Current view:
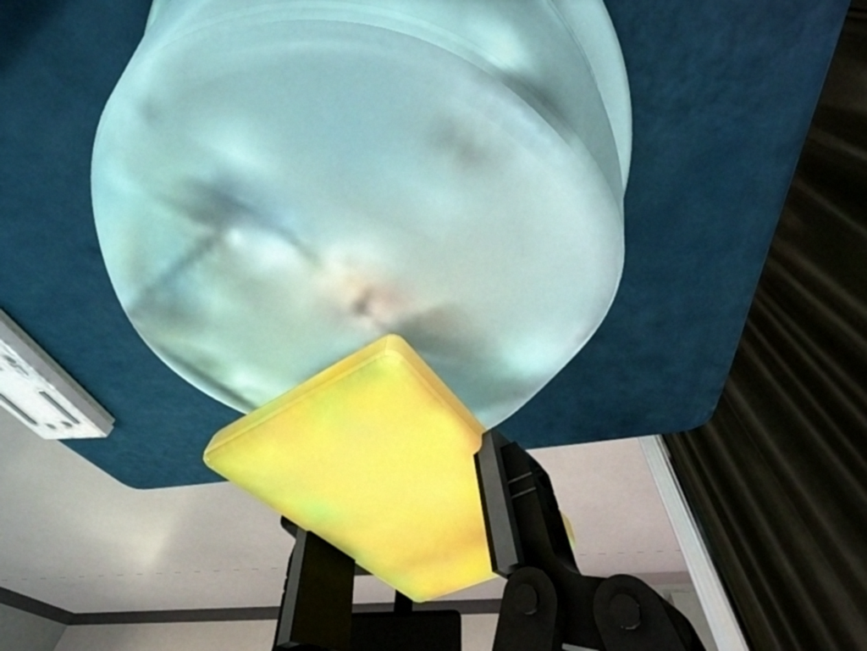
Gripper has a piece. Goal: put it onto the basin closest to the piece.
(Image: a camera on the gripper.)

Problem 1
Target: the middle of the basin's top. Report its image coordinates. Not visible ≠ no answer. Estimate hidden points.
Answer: x=359, y=323
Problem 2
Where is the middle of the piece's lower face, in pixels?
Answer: x=407, y=478
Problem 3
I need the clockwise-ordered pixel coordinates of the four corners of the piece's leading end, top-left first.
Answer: x=215, y=431, x=389, y=320, x=572, y=518, x=418, y=574
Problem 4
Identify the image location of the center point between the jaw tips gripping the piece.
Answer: x=407, y=489
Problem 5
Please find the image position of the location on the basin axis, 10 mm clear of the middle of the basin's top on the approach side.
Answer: x=354, y=341
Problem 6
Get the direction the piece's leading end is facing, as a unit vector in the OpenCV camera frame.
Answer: [0.02, -0.54, 0.84]
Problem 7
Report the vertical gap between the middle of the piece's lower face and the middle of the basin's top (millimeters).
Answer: 43.8
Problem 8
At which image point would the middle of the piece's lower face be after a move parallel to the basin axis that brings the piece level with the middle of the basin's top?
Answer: x=416, y=379
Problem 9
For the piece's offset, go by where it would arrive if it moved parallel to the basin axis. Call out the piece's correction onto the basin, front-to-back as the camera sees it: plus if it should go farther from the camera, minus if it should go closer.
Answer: -26.5 mm
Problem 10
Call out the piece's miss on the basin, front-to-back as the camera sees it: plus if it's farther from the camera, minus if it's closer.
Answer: +26.5 mm
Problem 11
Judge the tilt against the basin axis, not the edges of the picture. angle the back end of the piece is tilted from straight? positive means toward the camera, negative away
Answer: +9.0°
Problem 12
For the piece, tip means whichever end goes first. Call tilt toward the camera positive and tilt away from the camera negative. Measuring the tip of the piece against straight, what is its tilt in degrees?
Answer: -9.0°
